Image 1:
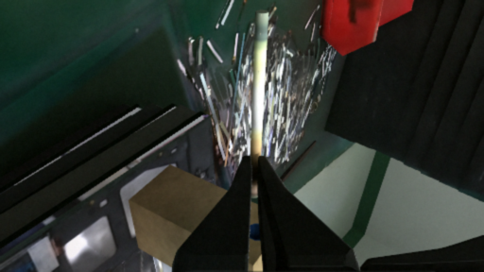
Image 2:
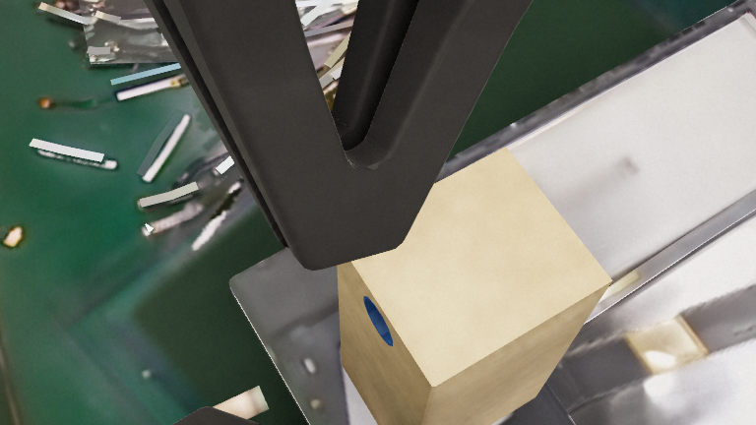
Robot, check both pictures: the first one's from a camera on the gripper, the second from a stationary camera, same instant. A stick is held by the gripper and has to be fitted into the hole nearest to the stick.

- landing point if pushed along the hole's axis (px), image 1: [252, 232]
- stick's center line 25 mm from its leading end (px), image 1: [255, 149]
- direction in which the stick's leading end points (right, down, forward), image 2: [0.90, -0.39, 0.18]
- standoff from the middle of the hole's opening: 26 mm
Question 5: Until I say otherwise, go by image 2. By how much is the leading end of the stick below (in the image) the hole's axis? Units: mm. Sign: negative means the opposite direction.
2
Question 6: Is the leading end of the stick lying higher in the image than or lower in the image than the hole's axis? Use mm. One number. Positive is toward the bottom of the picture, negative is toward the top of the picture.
2
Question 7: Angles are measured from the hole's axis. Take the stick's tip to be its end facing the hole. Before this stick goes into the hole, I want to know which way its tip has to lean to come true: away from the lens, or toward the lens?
Away from the lens
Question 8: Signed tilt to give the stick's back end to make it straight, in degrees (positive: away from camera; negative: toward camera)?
-4°
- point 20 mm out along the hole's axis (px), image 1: [258, 203]
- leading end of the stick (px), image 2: [264, 397]
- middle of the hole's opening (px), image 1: [257, 231]
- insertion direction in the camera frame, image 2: [0.86, -0.45, 0.26]
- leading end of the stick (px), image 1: [253, 194]
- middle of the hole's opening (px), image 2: [378, 321]
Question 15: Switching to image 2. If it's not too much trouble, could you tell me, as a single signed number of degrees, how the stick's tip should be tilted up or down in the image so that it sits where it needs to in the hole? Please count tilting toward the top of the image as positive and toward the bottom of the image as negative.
+4°
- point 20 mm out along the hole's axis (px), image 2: [287, 372]
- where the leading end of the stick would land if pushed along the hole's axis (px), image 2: [381, 330]
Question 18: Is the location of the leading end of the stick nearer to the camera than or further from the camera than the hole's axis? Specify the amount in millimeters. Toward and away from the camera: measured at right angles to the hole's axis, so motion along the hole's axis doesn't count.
2 mm further
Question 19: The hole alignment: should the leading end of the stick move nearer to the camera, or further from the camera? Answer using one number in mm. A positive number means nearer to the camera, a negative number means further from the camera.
2
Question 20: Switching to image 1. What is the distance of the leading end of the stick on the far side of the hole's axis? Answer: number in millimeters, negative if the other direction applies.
0
